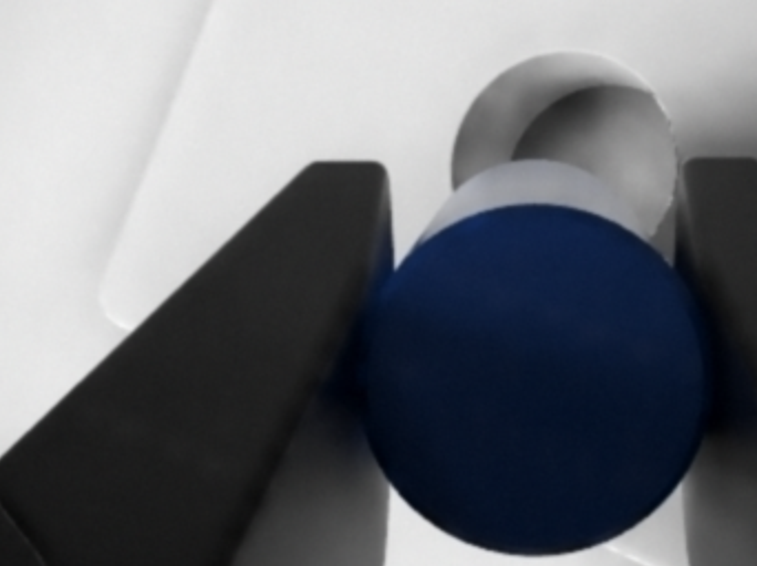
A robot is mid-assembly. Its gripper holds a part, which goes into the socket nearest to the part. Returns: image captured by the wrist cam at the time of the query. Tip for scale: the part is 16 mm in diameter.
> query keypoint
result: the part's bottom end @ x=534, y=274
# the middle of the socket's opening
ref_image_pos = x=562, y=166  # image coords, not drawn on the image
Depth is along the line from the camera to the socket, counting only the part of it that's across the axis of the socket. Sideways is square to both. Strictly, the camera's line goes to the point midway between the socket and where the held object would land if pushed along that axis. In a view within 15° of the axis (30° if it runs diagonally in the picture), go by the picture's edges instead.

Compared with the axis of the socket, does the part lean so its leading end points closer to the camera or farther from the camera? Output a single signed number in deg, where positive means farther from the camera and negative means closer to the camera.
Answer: 19

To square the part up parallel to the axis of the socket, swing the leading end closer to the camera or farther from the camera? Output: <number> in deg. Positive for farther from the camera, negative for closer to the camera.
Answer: -19

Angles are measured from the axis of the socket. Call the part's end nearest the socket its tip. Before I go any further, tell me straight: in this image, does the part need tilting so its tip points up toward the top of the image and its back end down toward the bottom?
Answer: No

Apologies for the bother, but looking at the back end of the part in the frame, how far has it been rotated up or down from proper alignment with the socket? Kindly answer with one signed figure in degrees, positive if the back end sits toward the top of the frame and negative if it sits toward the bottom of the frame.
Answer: -4°
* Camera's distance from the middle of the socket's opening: 14.4 cm
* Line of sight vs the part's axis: 6 degrees
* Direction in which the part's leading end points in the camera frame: [-0.02, -0.11, 0.99]
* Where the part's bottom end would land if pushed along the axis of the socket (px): x=558, y=281
